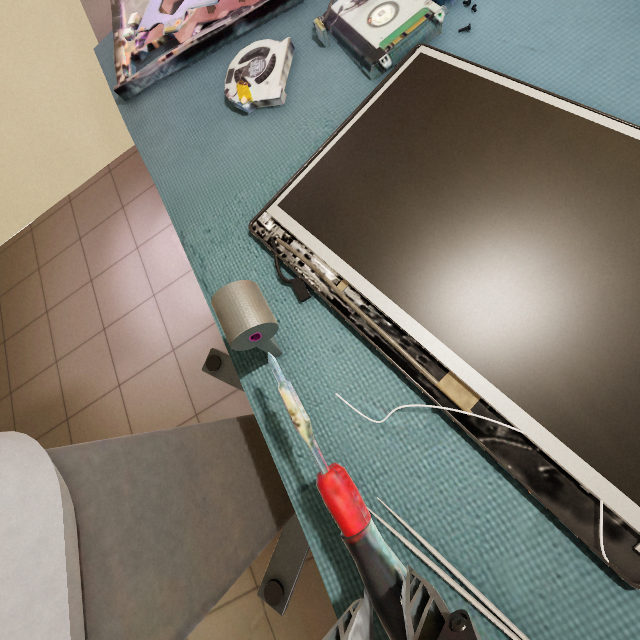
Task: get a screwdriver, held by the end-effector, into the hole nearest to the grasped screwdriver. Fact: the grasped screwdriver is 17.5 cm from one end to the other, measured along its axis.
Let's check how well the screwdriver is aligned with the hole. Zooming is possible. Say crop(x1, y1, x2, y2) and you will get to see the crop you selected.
crop(220, 310, 320, 410)
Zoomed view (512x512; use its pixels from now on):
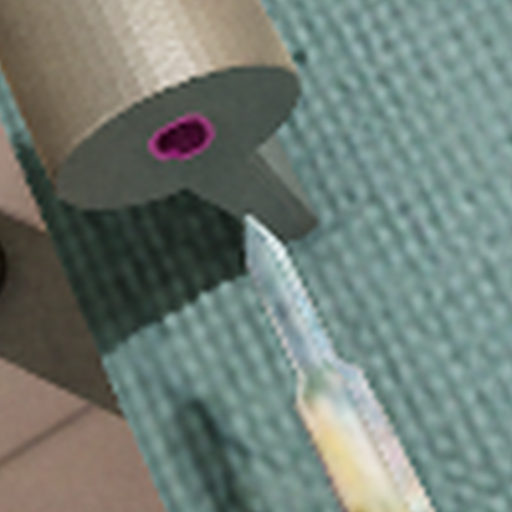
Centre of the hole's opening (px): [183, 139]
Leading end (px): [244, 217]
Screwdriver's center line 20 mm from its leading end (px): [330, 367]
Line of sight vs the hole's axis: 67 degrees
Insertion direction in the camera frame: [-0.48, -0.81, 0.34]
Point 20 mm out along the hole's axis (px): [255, 288]
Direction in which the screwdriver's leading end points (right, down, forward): [-0.53, -0.82, 0.22]
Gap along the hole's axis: 10.7 mm
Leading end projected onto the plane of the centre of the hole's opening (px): [207, 141]
